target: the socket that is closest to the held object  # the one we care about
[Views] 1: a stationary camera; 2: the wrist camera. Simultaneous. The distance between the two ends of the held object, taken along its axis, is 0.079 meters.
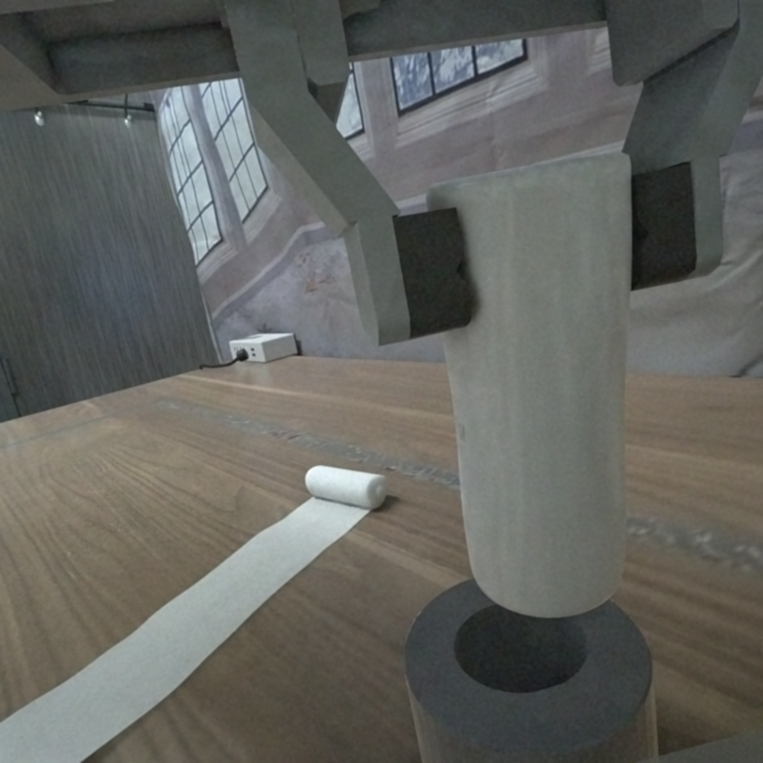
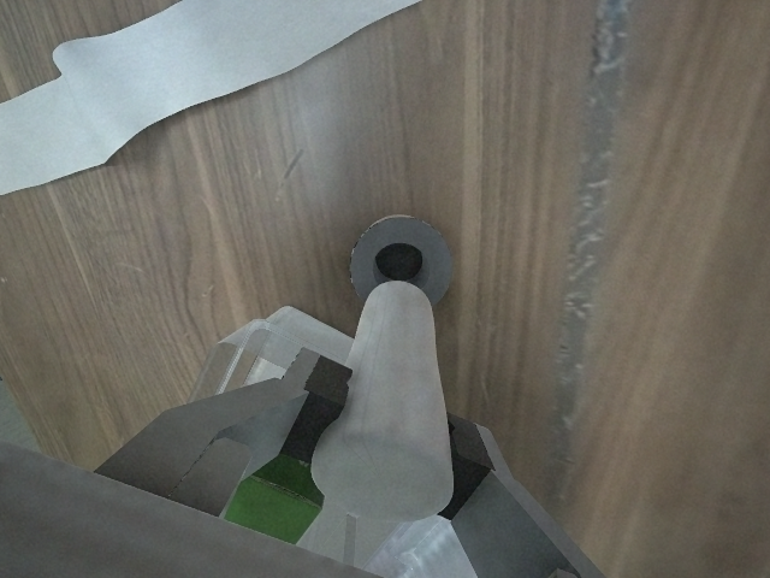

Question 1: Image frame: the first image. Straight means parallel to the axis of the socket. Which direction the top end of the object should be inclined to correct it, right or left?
It should be inclined to the left.
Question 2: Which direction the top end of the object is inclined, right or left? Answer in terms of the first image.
It is inclined to the right.
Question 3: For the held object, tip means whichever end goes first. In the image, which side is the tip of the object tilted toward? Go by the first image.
Left
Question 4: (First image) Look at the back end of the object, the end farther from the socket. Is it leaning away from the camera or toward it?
Toward it
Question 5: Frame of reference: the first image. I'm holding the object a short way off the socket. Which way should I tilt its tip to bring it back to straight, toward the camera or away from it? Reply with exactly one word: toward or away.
toward
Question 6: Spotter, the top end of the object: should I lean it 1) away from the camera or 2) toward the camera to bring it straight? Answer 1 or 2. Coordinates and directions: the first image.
1
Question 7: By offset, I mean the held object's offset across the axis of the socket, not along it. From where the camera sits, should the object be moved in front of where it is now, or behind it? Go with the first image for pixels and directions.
behind
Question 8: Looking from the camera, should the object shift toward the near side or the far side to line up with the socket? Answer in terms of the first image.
Far side
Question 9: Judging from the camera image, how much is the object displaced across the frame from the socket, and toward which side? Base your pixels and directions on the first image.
8 mm toward the right
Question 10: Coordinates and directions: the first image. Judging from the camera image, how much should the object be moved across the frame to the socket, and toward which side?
8 mm toward the left
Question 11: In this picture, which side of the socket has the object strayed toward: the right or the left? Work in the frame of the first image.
It has strayed toward the right.
